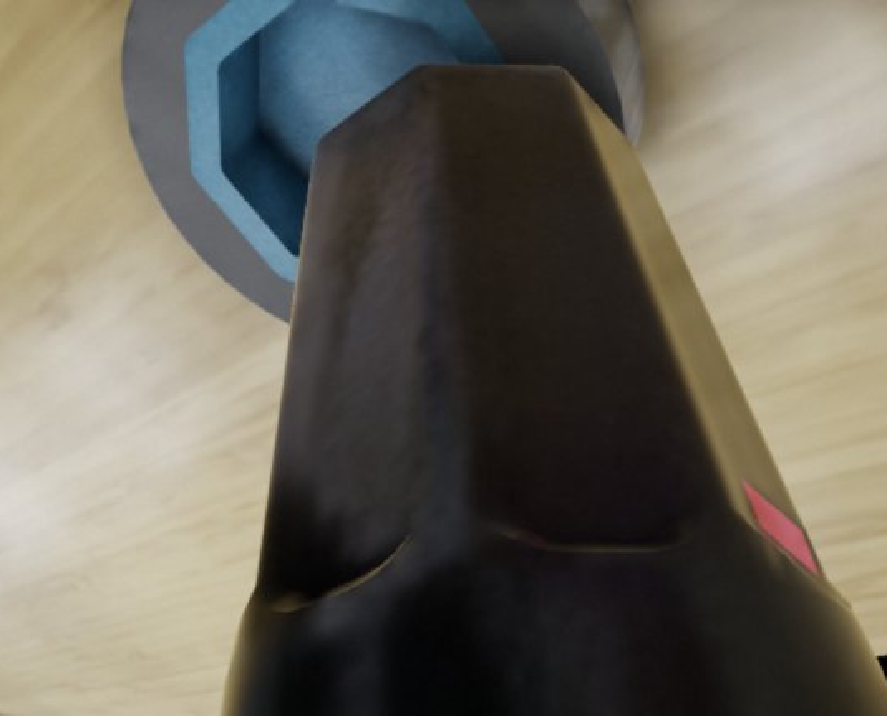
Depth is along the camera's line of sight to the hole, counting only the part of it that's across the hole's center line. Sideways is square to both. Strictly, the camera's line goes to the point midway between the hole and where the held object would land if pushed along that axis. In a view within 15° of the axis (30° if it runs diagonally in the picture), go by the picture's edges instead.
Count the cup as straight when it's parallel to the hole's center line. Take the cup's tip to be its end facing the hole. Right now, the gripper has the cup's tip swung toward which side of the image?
Left
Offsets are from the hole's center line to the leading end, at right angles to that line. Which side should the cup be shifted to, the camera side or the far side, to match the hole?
The far side, 13.4 mm.
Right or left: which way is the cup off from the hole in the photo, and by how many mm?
Right, 19.6 mm
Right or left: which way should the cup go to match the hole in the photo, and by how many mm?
Left, 19.6 mm
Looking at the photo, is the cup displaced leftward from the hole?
No
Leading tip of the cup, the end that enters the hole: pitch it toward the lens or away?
Away
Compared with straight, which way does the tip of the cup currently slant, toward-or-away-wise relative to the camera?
Toward the camera
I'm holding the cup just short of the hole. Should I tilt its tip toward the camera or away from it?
Away from the camera.
